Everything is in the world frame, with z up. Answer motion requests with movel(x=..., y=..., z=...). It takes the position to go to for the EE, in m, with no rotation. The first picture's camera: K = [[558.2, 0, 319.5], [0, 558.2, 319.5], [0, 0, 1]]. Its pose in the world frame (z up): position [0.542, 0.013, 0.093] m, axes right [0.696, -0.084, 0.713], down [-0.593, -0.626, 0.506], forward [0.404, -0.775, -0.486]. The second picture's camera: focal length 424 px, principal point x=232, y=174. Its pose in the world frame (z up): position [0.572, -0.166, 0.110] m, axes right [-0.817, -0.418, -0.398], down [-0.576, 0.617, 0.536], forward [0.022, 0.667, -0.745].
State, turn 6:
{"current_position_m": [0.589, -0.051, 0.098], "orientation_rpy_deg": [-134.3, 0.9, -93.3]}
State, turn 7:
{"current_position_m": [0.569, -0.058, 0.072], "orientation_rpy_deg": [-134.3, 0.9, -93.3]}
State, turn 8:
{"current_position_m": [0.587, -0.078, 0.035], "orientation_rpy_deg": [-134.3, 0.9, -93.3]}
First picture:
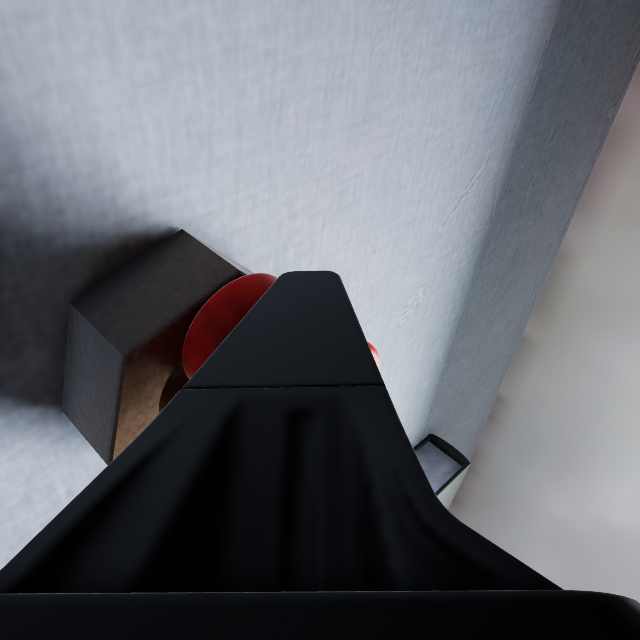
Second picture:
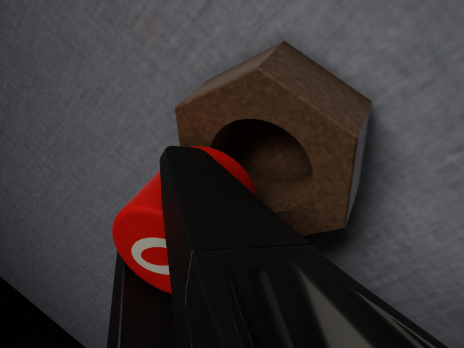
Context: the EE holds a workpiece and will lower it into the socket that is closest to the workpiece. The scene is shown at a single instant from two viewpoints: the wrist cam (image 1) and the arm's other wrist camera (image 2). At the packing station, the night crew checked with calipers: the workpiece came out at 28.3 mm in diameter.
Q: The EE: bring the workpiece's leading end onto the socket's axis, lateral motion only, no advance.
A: movel(x=0.579, y=-0.092, z=0.035)
